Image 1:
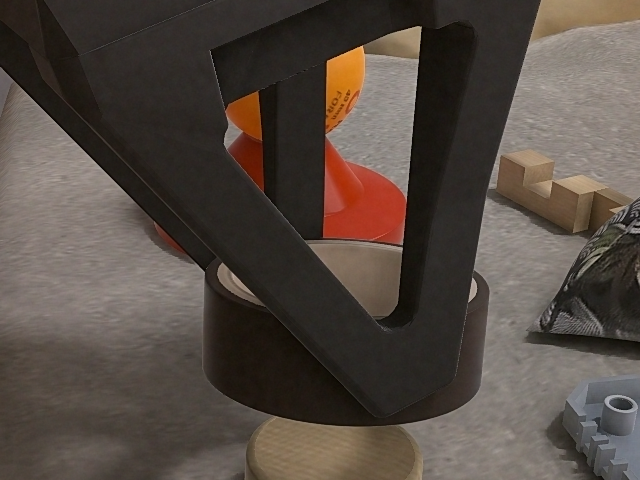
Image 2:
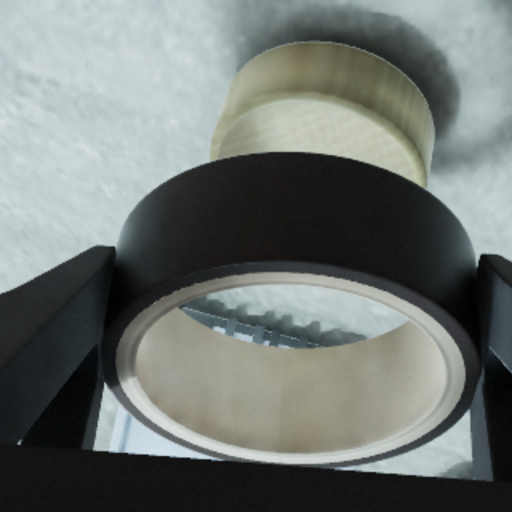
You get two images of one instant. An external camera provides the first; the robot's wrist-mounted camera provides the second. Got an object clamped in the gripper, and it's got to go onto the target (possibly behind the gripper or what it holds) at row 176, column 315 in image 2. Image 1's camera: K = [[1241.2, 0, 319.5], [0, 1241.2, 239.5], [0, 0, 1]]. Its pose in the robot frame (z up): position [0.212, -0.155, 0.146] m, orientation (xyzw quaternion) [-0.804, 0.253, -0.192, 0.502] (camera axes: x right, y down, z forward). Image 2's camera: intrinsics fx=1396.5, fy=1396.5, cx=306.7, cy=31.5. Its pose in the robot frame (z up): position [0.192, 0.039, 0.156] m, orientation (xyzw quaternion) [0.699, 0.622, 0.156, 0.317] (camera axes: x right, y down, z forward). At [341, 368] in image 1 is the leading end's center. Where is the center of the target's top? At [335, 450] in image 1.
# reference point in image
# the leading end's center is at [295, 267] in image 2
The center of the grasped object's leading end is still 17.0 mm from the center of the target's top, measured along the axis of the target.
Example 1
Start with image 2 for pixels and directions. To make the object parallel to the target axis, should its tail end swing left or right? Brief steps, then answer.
Leading end at [295, 267]
10 mm back along its center line: [292, 329]
If it were straight, that would be at [282, 325]
The difference has a component of 11.2 px right
At about 7.65 px/mm, that's 11.2 / 7.65 = 1.5 mm
Its tail end leans asin(1.5 / 10) = 9° that way, so its leading end points left
=> Left
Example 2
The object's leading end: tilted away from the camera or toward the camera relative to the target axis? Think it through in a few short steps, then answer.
If it were straight, the object would be seen about 51° from end-on
It's seen about 54° from end-on
Its tail end leans 54 - 51 = 3° away from the camera, so its leading end points toward the camera
=> Toward
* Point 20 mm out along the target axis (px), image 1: [341, 354]
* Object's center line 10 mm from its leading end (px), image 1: [344, 315]
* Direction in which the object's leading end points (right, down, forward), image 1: [-0.05, 0.96, 0.28]
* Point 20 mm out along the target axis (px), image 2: [290, 282]
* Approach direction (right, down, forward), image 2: [0.18, -0.64, 0.75]
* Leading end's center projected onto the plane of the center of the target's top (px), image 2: [317, 177]
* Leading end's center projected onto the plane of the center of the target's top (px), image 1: [335, 449]
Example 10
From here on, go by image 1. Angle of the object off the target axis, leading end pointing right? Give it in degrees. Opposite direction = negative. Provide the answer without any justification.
0
